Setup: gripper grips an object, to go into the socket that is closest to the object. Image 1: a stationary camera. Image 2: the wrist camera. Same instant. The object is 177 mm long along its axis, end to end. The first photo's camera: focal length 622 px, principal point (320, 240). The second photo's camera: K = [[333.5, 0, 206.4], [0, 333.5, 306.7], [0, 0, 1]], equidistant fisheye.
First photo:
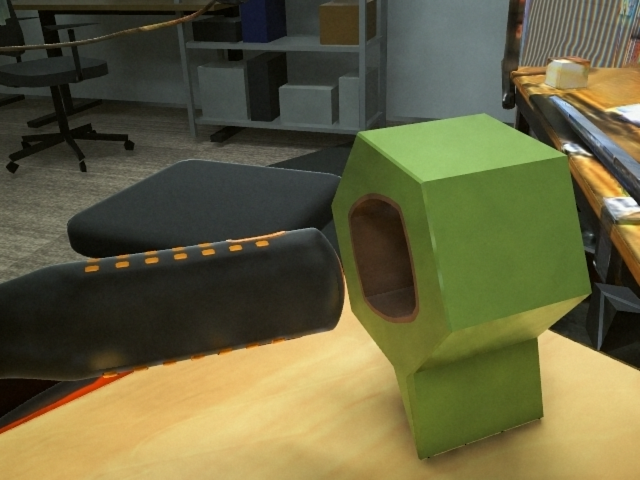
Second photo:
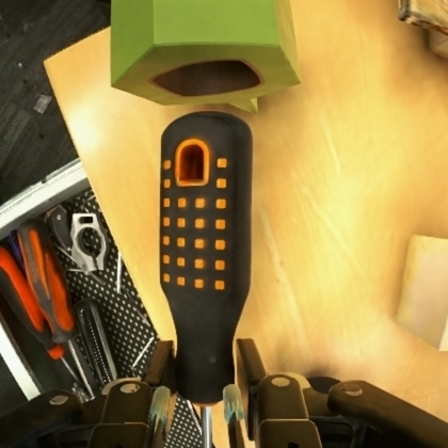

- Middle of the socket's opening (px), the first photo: (380, 258)
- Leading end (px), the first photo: (340, 275)
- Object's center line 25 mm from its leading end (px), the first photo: (244, 292)
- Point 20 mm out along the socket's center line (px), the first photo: (308, 274)
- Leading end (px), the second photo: (209, 111)
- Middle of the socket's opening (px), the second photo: (208, 80)
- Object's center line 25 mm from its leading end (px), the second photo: (208, 181)
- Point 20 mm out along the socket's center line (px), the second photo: (211, 134)
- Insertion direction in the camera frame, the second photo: [-0.05, -0.95, -0.30]
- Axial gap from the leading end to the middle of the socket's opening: 0.0112 m
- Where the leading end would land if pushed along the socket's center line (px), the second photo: (207, 82)
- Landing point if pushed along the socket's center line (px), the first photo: (379, 266)

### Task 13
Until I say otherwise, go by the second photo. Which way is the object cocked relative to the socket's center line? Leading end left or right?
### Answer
Right

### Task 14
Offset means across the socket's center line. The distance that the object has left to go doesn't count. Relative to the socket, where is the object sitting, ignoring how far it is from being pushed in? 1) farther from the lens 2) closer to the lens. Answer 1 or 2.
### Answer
1

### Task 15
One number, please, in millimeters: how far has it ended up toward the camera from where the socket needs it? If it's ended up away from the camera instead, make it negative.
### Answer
-2.7 mm

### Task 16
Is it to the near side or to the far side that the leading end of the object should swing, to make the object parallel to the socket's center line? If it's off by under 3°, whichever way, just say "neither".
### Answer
neither

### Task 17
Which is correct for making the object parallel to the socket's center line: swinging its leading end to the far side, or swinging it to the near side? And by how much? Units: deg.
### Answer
1° to the near side

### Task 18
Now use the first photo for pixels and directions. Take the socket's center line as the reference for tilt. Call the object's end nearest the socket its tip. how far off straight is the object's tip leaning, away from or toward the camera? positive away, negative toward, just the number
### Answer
-3°
